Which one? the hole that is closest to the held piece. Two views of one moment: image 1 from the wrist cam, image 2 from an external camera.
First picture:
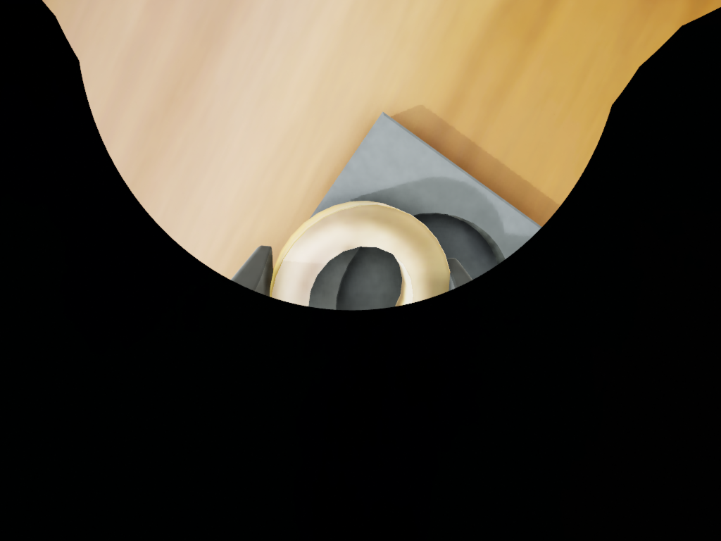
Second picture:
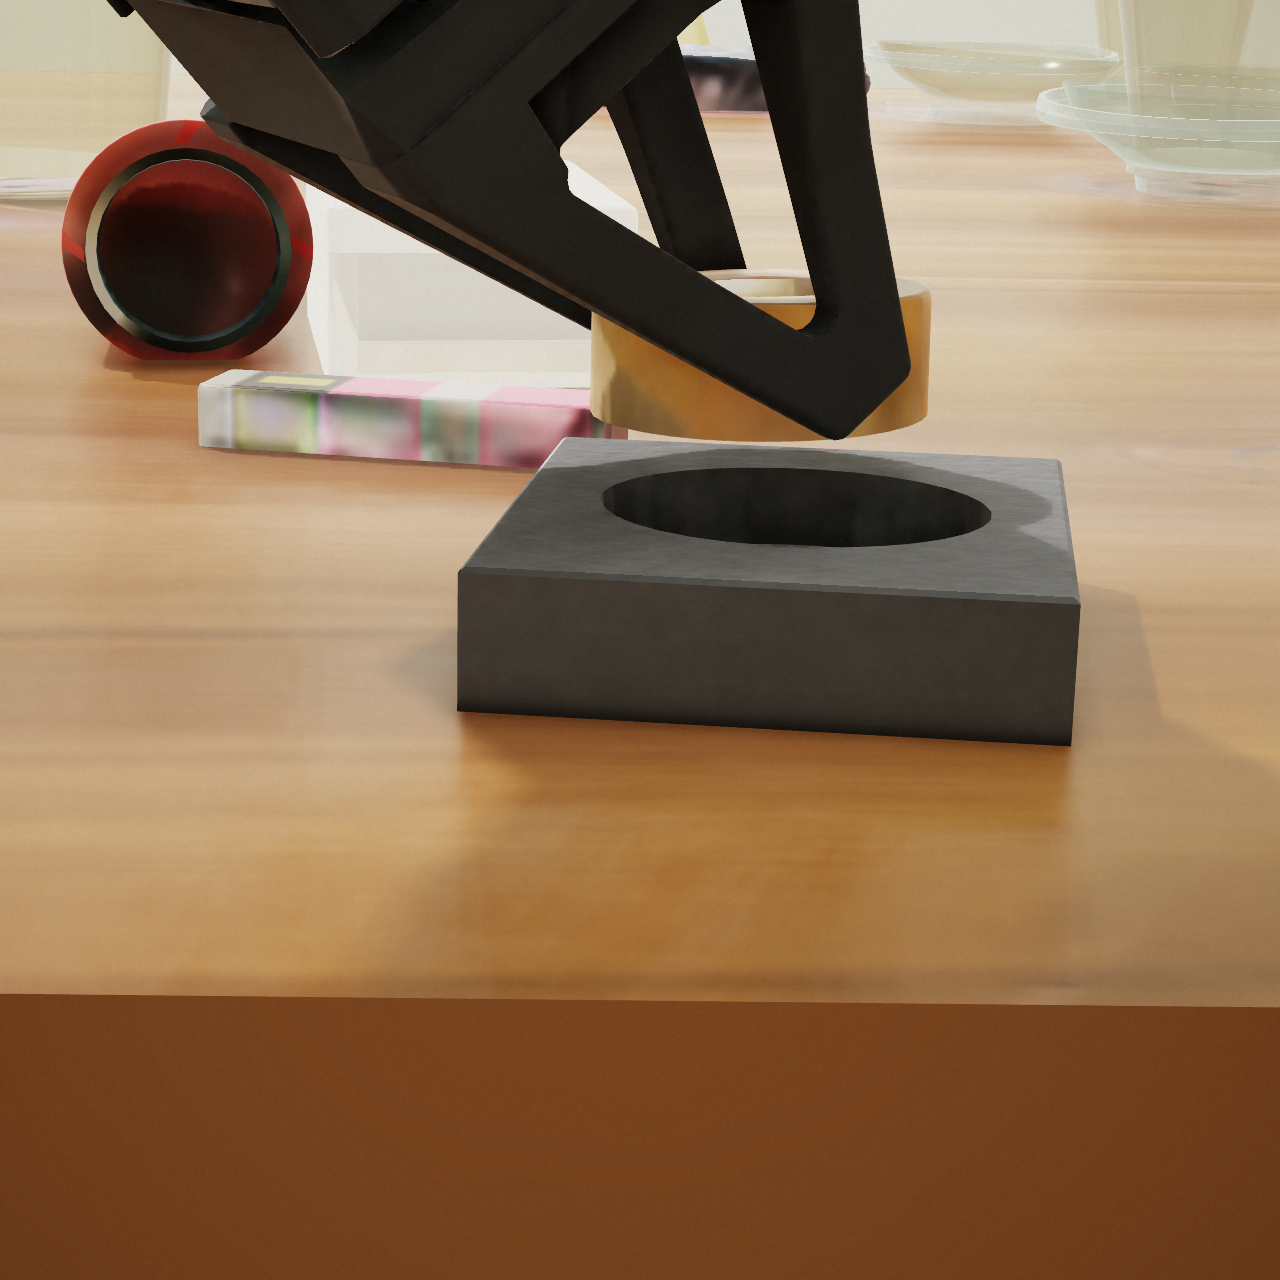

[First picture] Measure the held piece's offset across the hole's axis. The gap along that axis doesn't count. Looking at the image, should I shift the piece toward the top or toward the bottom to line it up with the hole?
Shift it toward the bottom of the image.
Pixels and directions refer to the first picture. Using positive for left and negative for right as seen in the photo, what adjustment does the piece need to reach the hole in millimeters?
-20.0 mm
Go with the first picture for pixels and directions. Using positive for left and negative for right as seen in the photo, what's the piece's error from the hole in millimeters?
+20.0 mm
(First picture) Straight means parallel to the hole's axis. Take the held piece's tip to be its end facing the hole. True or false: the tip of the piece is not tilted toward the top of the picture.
False
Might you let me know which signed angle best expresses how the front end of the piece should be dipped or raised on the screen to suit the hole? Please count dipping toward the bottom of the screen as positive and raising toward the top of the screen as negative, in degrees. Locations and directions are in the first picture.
+2°
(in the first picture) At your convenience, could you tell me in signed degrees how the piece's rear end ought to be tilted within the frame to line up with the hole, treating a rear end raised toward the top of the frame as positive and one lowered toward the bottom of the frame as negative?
+2°
